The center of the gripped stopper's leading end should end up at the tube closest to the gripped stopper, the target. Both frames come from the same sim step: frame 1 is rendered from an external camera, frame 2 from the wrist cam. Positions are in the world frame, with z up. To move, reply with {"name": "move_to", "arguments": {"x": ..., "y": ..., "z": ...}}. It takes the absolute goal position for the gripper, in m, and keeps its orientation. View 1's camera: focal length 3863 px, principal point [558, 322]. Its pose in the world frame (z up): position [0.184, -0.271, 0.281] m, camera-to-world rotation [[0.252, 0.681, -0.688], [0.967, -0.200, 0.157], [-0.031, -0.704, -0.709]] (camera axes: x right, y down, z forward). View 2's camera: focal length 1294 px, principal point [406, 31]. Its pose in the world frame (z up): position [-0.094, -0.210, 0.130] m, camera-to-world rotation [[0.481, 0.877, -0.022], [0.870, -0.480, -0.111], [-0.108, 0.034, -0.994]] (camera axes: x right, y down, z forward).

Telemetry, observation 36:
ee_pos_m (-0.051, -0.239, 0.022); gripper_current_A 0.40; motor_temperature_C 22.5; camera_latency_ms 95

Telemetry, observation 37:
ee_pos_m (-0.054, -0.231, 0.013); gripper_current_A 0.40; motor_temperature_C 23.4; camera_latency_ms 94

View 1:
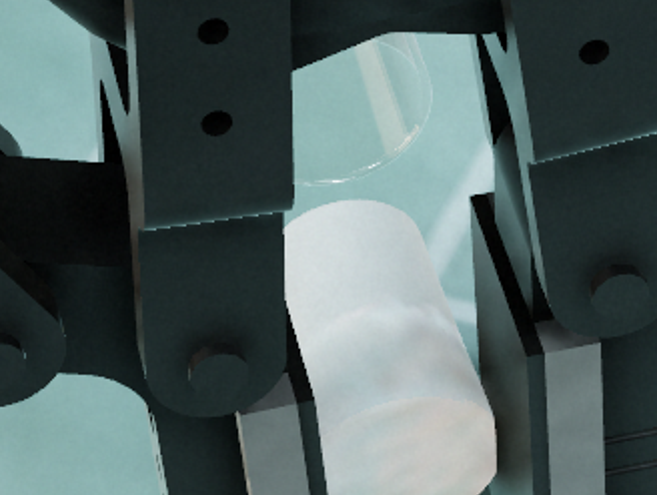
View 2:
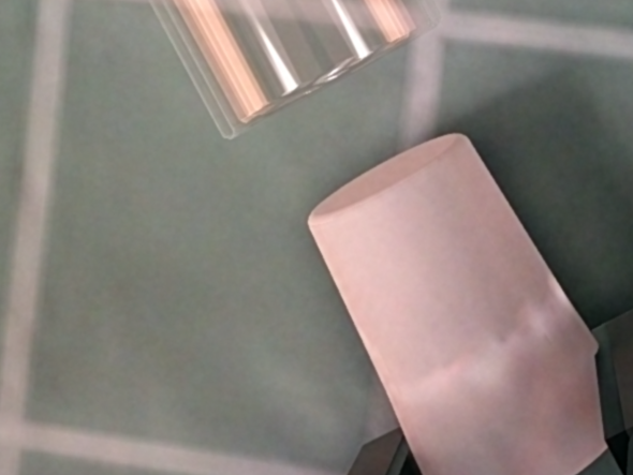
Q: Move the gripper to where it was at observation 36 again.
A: {"name": "move_to", "arguments": {"x": -0.051, "y": -0.239, "z": 0.022}}
